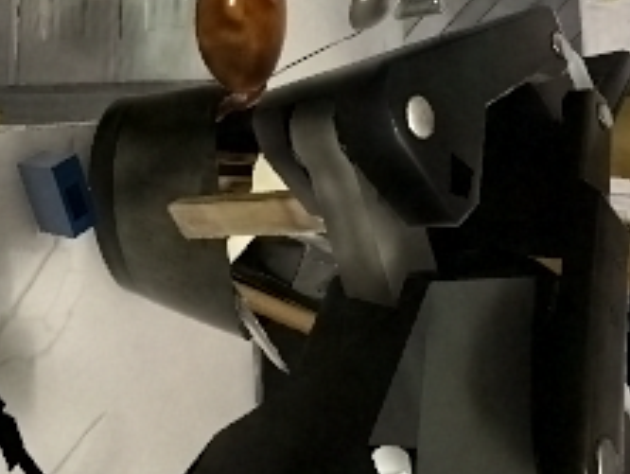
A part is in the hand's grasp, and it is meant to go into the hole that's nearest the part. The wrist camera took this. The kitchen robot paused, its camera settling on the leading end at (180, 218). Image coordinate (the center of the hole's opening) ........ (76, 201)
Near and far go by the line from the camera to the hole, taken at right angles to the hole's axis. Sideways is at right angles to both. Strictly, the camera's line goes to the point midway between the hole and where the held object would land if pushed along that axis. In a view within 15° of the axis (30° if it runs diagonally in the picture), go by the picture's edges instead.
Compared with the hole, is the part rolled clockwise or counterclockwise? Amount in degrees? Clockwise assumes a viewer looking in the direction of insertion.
counterclockwise, 4 deg
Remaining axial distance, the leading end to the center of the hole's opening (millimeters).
Unclear from this far: about 99 to 142 mm. A closer look would settle it.
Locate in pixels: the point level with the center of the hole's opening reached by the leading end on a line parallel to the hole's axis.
(76, 201)
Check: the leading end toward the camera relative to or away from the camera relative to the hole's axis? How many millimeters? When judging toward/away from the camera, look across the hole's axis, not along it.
Unclear from this view: somewhere between 5 mm toward and 6 mm away. I'd look again from closer, or from another side.
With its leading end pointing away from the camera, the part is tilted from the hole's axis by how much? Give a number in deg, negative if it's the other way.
22
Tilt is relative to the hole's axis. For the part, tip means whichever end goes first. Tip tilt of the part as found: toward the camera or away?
As found, the tip is tilted 22° away from the camera.
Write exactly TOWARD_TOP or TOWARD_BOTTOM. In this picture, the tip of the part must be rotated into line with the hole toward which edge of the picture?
TOWARD_TOP
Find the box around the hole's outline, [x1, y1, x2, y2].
[64, 180, 88, 221]
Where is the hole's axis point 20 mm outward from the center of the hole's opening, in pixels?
(94, 203)
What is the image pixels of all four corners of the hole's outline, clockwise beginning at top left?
(64, 188), (78, 180), (88, 212), (75, 221)
